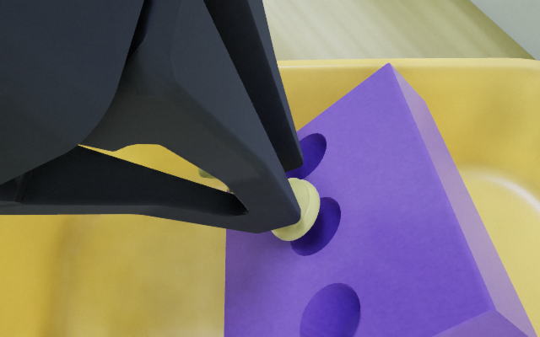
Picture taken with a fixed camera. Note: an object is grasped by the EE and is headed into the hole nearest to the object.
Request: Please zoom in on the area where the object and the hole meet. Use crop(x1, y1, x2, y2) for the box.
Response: crop(260, 160, 370, 270)
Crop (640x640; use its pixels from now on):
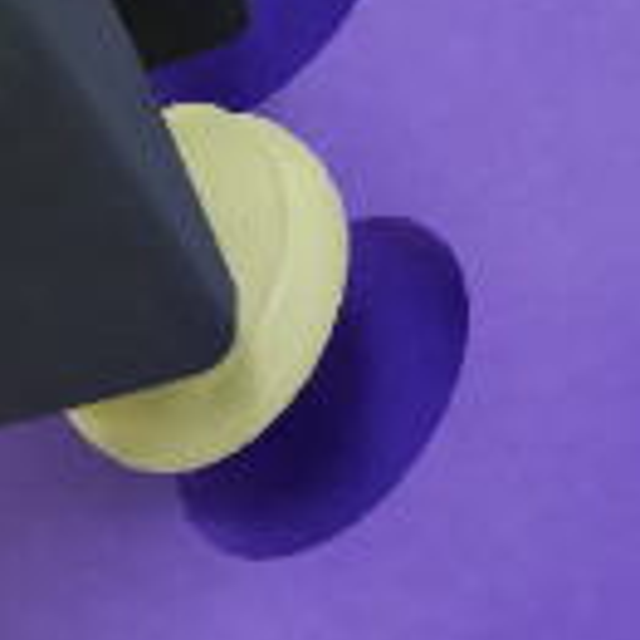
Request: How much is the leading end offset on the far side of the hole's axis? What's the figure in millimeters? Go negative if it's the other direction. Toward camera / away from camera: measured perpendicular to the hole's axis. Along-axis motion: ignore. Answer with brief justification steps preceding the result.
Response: Leading end at (214, 303), hole at (317, 384)
Gap along the axis ≈ 5.9 mm
Pushed straight in, it lands at (293, 361)
Its miss has a component of 32.4 px away from the camera
Scale that way ≈ 12.71 px/mm
Offset = 32.4 / 12.71 = 2.5 mm
Final answer: 2.5
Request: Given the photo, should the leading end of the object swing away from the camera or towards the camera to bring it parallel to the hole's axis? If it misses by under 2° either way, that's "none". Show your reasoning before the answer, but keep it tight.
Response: If it were straight, the object would be seen about 54° from end-on
It's seen about 50° from end-on
Its tail end leans 54 - 50 = 4° towards the camera, so its leading end points away from the camera
Final answer: Towards
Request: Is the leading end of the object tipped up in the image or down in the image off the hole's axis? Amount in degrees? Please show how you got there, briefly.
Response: Leading end at (214, 303)
10 mm back along its center line: (71, 220)
If it were straight, that would be at (73, 200)
The difference has a component of 17.1 px down in the image
At about 21.66 px/mm, that's 17.1 / 21.66 = 0.8 mm
Its tail end leans asin(0.8 / 10) = 5° that way, so its leading end points up in the image
Final answer: 5° up
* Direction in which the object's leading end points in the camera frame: [0.70, 0.43, 0.57]
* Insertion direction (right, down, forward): [0.69, 0.52, 0.51]
